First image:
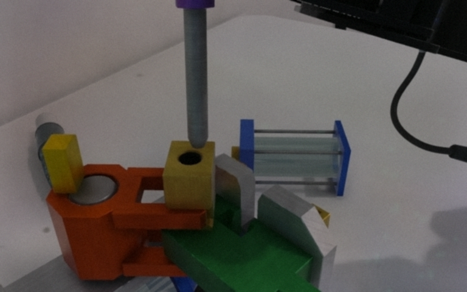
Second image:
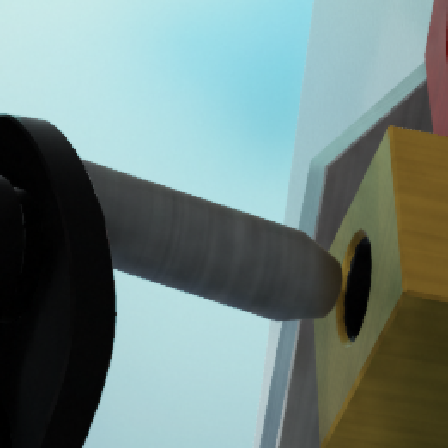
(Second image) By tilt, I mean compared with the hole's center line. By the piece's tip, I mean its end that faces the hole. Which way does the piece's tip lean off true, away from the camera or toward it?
Away

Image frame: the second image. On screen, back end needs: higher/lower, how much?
Lower, 6.3°

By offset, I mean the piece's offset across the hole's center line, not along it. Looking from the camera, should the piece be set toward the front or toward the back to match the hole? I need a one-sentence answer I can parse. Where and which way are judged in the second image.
It should be set toward the back.

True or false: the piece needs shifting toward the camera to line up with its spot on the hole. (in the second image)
False
